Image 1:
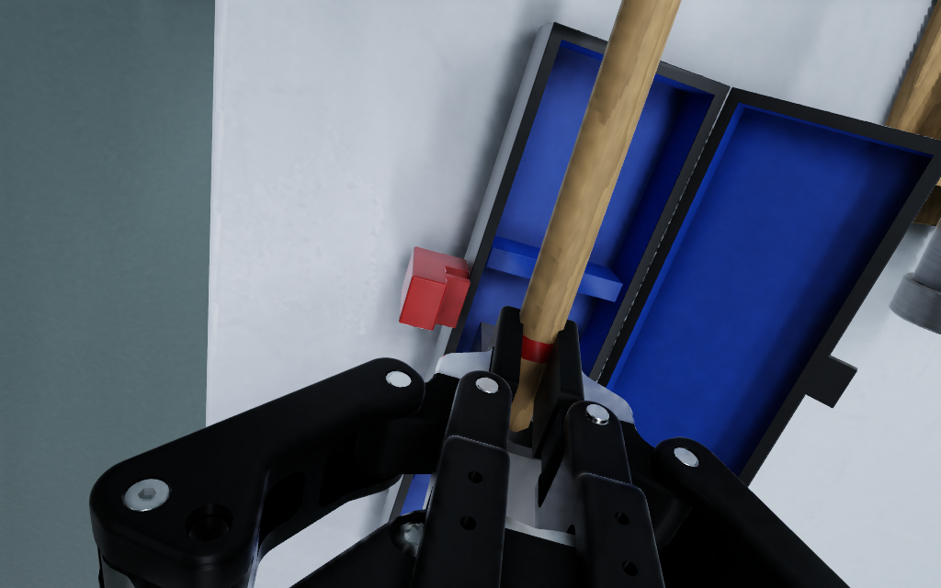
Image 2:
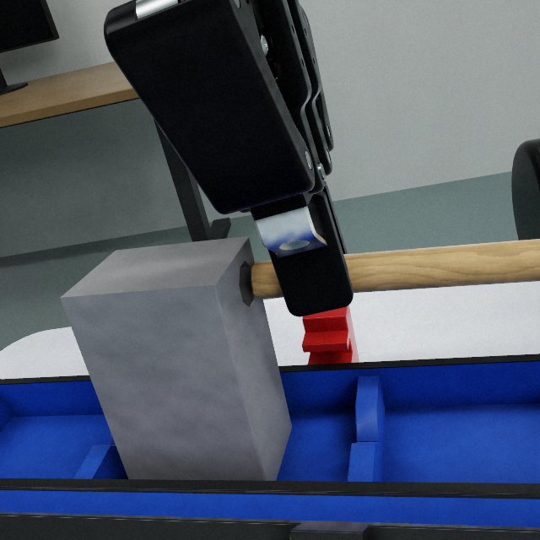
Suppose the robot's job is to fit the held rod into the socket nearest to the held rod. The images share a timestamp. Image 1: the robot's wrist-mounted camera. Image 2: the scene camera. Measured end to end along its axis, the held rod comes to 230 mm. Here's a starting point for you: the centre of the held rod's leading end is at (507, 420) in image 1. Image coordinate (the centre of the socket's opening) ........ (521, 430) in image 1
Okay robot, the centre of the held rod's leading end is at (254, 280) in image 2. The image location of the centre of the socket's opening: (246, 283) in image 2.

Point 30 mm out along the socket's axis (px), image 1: (559, 343)
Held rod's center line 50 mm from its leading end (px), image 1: (561, 262)
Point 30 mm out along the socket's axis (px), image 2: (335, 276)
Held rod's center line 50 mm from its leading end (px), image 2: (403, 269)
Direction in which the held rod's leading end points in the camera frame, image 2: [-0.97, 0.07, 0.23]
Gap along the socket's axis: 1 mm
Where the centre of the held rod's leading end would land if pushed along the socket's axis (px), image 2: (251, 280)
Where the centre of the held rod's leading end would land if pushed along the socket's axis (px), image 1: (505, 423)

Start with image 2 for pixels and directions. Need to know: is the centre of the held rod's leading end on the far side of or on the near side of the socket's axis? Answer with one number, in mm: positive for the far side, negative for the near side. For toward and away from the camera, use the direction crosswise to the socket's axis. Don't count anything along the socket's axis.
5

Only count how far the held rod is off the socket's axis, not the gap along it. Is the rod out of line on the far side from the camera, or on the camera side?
On the far side from the camera, 5 mm.

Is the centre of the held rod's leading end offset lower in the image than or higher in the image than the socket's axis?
Higher

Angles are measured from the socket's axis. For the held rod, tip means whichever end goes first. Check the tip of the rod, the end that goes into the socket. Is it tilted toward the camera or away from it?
Toward the camera

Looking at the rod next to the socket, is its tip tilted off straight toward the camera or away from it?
Its tip is tilted off toward the camera.

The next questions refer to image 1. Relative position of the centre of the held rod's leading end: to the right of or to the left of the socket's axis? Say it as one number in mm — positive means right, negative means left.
-5

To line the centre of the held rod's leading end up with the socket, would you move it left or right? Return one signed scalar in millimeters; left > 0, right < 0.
-5
